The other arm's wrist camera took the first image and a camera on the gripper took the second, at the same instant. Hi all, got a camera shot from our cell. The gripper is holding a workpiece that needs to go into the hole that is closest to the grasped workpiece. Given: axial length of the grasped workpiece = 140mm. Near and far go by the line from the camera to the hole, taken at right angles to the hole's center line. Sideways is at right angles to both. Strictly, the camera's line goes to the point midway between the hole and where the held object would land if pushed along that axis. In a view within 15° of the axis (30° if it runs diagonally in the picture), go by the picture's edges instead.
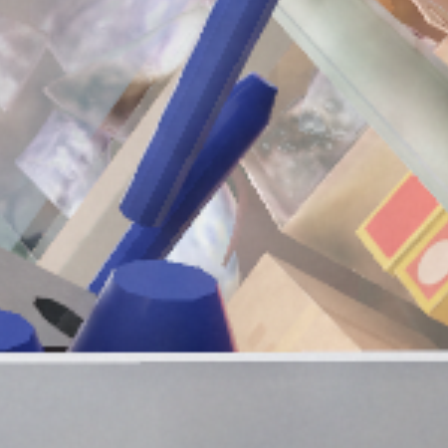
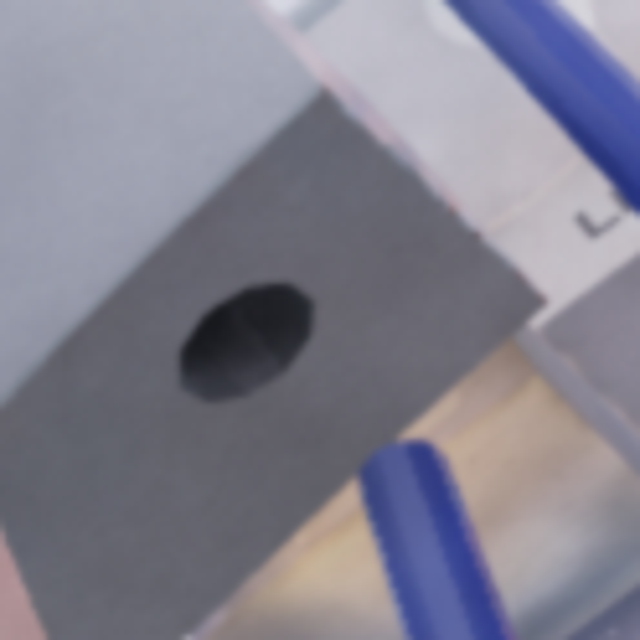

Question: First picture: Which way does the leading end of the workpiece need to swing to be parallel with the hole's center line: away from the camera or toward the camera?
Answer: Toward

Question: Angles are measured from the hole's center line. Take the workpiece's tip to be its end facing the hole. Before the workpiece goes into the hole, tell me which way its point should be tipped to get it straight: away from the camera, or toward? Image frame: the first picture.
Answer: Toward

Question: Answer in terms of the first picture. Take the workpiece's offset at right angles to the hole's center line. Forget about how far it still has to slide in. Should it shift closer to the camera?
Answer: Yes

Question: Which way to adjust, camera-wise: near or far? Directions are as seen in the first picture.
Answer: Near.

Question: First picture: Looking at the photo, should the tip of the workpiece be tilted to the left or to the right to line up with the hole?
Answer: To the left.

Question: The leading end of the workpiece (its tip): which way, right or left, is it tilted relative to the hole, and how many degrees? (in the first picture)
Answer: Right, 8°
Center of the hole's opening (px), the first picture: (66, 321)
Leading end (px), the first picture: (140, 213)
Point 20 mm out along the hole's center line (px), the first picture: (133, 227)
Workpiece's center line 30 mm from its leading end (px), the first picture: (218, 56)
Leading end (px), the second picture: (402, 473)
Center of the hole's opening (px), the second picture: (246, 343)
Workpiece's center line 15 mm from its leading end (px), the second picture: (444, 595)
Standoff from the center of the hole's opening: 21.7 mm
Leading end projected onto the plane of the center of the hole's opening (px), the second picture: (284, 321)
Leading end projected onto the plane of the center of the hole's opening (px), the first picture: (68, 314)
